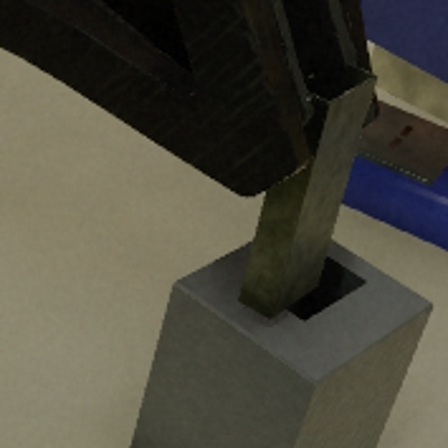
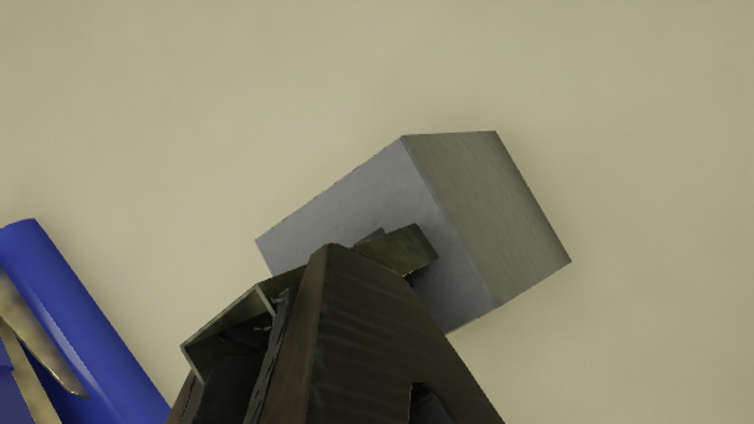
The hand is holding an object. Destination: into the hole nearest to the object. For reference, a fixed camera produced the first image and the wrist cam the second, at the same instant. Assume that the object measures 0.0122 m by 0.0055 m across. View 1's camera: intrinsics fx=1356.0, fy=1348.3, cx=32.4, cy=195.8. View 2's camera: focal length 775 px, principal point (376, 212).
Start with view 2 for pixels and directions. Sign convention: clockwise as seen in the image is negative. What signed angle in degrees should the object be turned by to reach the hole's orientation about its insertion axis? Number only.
-4

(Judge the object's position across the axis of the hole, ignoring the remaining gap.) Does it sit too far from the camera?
No.

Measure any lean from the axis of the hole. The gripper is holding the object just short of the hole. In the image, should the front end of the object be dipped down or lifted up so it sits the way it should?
down
